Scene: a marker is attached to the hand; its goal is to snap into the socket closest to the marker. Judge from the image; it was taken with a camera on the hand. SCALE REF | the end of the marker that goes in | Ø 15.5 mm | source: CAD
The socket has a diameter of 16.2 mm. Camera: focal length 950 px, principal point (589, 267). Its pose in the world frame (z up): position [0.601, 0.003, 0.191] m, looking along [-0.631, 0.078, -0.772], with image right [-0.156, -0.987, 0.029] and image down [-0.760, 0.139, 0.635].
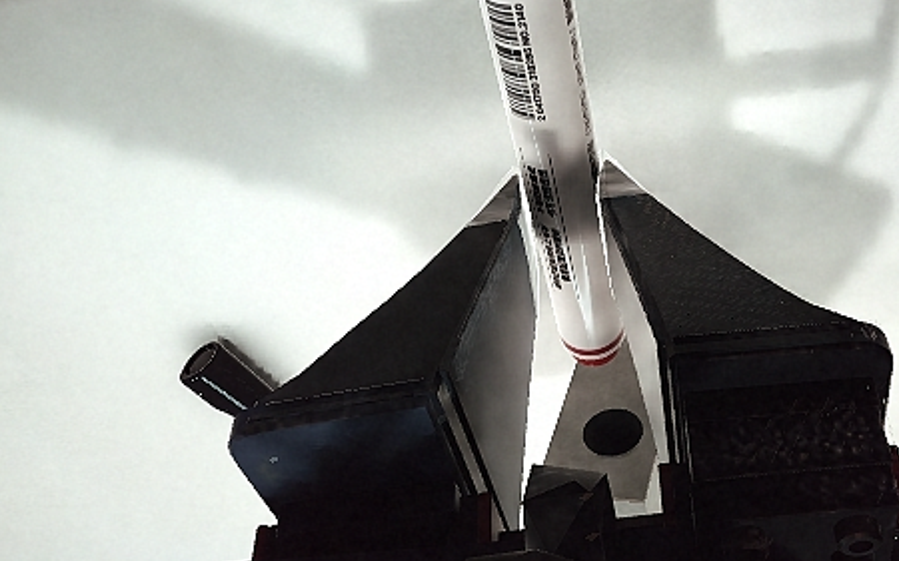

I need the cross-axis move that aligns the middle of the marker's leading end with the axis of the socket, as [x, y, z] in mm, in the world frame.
[0.0, 0.5, -2.6]

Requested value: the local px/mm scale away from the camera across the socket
2.9

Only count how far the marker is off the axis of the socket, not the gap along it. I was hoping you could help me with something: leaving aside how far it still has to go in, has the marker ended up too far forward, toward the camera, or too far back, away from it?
forward

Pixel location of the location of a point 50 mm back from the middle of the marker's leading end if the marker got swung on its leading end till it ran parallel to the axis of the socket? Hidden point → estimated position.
(558, 177)

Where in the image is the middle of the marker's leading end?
(594, 346)

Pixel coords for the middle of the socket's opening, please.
(612, 431)

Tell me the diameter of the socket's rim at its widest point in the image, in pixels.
61 px

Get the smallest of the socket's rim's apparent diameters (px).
46 px

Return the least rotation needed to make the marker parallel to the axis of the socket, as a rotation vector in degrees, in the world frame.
[0, 13, 2]

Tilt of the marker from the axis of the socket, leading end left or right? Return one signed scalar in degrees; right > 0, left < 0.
-1

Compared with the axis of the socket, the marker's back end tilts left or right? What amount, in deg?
right, 1°

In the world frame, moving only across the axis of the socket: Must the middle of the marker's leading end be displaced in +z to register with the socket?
no

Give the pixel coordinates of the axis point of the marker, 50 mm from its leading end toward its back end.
(568, 211)

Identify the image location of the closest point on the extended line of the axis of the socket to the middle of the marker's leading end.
(592, 339)

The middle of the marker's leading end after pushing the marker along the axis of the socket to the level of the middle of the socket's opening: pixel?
(614, 439)

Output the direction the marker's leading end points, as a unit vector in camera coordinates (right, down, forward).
[0.11, 0.61, 0.79]

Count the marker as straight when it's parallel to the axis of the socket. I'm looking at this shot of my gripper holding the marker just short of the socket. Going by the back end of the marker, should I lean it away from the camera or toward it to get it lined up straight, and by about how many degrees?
Away from the camera, 13°

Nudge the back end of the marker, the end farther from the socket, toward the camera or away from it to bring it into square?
Away from it
